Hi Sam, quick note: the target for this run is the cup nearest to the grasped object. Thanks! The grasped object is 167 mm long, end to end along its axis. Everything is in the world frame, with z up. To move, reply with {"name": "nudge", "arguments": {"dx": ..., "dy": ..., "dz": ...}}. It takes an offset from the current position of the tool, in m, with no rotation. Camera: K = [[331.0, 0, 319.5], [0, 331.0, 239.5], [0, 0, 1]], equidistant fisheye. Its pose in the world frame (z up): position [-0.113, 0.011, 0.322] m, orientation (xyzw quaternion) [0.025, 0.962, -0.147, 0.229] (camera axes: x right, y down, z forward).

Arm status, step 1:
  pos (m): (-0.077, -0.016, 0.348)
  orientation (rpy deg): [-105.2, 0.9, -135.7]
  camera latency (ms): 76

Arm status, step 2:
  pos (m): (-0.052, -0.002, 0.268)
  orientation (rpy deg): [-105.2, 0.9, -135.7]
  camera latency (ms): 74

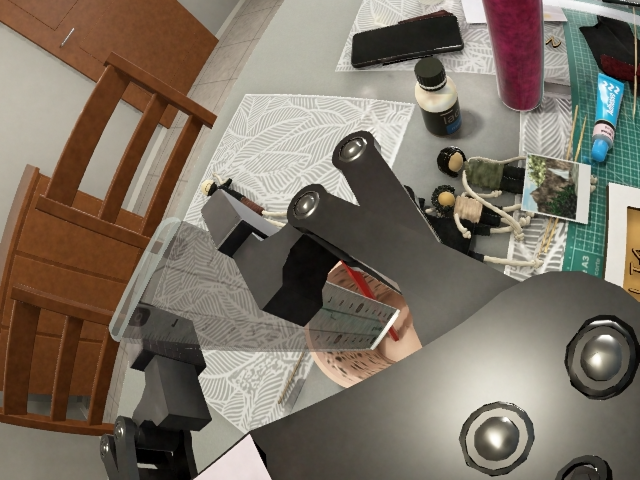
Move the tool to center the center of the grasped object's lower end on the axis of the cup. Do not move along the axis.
{"name": "nudge", "arguments": {"dx": 0.013, "dy": -0.007, "dz": 0.000}}
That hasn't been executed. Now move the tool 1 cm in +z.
{"name": "nudge", "arguments": {"dx": 0.000, "dy": 0.000, "dz": 0.010}}
